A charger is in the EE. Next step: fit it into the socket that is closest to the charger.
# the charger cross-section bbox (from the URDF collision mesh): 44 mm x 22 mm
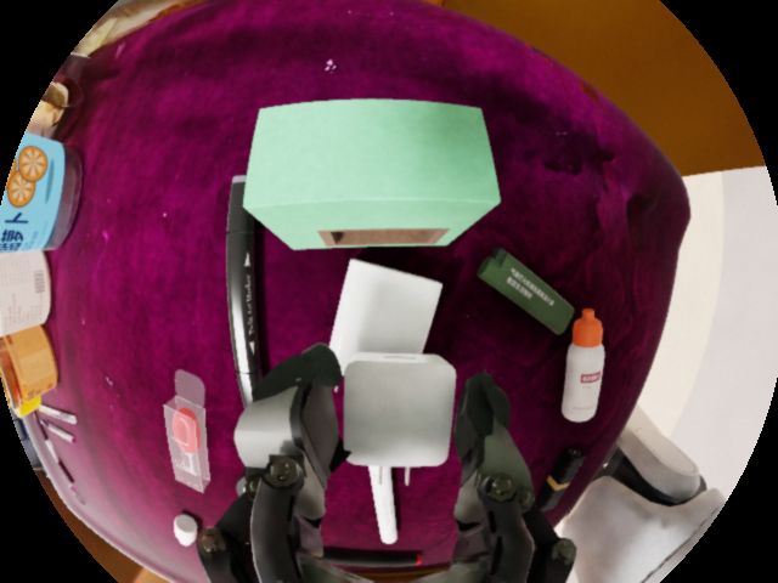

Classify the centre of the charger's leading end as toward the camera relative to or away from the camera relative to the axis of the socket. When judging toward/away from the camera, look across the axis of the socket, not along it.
Toward
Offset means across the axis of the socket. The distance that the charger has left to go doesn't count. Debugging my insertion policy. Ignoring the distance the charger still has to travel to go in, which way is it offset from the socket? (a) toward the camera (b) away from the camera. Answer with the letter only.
a
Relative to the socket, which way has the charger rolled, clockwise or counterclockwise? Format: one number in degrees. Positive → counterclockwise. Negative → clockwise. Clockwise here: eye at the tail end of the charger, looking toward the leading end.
4
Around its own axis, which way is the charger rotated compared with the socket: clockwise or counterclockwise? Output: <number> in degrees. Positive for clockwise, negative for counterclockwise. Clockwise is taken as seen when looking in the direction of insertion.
-4
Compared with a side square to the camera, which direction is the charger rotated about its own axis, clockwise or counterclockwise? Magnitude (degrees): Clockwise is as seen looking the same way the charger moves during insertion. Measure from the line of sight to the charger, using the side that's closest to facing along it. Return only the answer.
Clockwise, 4°
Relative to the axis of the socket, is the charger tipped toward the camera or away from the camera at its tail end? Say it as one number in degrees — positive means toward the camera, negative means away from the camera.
0
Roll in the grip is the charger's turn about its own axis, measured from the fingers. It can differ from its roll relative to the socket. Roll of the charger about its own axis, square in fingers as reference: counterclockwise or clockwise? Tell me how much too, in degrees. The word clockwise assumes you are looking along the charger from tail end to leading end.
Clockwise, 2°
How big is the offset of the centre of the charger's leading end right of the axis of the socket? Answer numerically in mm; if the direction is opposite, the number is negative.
5.3
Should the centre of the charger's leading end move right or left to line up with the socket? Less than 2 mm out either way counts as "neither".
Left
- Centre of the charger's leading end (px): x=400, y=357
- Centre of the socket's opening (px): x=383, y=237
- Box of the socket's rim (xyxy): [330, 230, 437, 244]
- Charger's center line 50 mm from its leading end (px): x=394, y=460
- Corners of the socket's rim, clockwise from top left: x=330, y=232, x=437, y=230, x=426, y=243, x=336, y=244
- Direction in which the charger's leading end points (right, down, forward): [0.04, -1.00, 0.07]
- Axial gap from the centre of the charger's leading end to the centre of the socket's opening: 53.0 mm
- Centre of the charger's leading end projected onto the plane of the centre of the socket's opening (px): x=394, y=233
